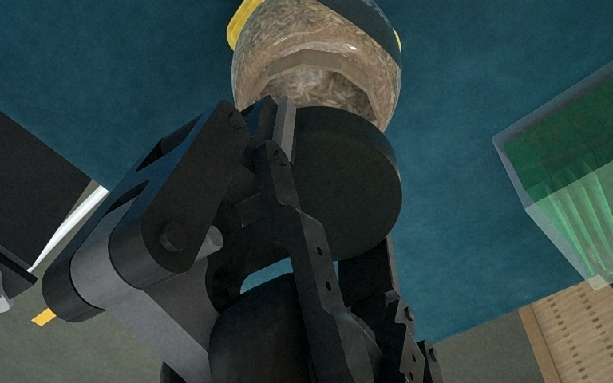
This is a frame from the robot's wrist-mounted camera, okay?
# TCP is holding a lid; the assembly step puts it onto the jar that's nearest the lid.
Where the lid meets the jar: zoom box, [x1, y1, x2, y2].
[130, 0, 440, 310]
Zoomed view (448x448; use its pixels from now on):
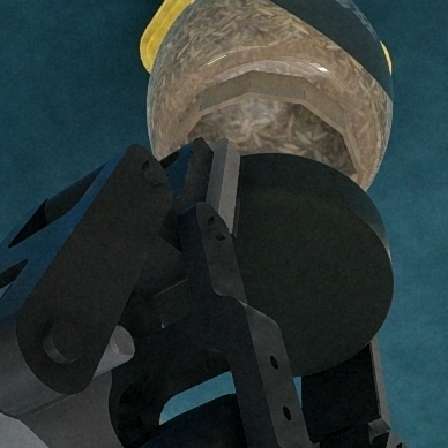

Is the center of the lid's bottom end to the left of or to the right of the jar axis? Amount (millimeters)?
4 mm right

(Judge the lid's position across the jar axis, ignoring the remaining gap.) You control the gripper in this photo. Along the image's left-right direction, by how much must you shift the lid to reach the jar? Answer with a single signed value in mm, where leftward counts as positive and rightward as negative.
+4 mm

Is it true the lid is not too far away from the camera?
No

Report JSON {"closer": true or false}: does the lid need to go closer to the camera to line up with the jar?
{"closer": true}

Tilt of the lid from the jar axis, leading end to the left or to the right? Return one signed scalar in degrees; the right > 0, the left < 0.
0

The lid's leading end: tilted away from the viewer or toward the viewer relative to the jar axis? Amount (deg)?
1° toward

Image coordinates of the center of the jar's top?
[264, 185]

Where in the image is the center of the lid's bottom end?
[272, 251]

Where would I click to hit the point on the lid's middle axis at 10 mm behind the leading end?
[271, 273]

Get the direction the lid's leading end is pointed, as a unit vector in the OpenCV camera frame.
[0.05, -0.62, 0.79]

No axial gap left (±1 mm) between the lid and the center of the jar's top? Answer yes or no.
No

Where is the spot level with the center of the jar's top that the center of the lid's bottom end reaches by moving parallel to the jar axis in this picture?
[274, 218]
